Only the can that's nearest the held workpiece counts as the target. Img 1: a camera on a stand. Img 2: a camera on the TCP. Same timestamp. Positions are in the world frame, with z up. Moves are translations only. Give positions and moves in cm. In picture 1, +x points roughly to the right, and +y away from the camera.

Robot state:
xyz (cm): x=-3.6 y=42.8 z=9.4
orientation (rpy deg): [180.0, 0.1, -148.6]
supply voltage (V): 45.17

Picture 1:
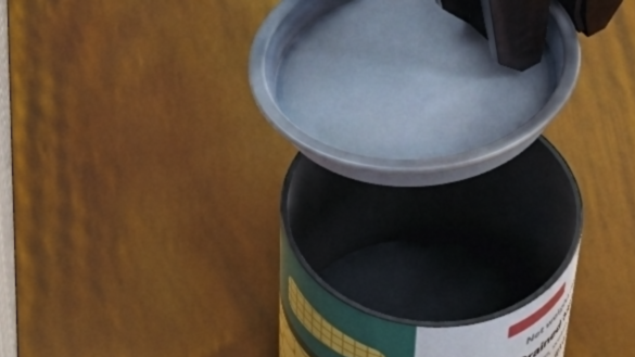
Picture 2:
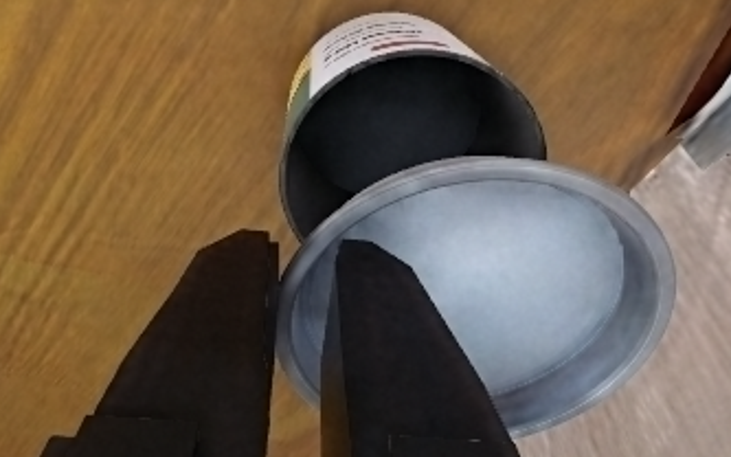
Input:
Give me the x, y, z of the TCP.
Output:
x=-3.6 y=42.8 z=9.4

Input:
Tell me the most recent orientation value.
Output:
[180.0, 0.1, -148.6]
